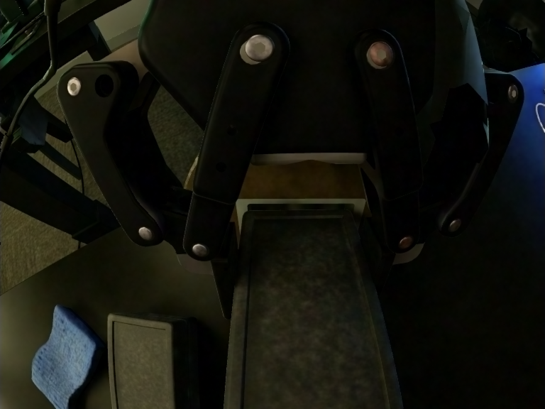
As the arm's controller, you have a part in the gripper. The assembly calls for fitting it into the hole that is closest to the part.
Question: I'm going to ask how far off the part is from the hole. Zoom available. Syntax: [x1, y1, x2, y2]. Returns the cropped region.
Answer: [180, 79, 510, 409]
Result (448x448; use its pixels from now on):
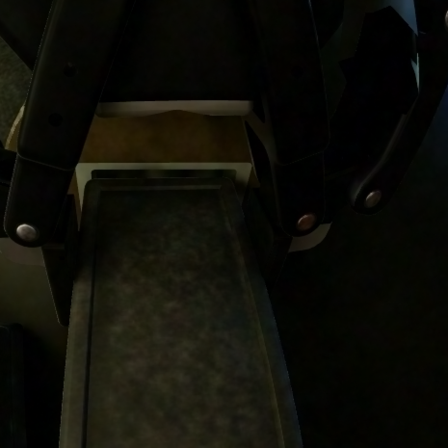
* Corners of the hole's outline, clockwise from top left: (90, 169), (237, 168), (224, 223), (96, 225)
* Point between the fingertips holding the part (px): (163, 306)

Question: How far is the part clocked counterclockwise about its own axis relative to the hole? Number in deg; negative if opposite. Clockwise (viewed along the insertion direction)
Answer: 0

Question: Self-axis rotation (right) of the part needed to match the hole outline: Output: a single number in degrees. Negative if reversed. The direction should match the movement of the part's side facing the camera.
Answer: 0

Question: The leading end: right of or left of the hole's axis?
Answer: Left

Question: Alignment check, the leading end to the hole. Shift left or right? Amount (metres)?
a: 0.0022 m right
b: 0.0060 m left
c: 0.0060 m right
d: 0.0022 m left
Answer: a

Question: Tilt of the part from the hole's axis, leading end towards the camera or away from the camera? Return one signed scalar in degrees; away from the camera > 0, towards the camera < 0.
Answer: 0
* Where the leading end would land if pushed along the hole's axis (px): (157, 198)
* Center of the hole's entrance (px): (163, 199)
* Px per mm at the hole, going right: 2.6
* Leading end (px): (158, 204)

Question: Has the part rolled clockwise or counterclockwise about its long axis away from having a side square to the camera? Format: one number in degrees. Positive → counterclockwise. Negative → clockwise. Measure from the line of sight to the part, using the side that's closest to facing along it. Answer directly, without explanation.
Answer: -7
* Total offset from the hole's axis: 0.0023 m
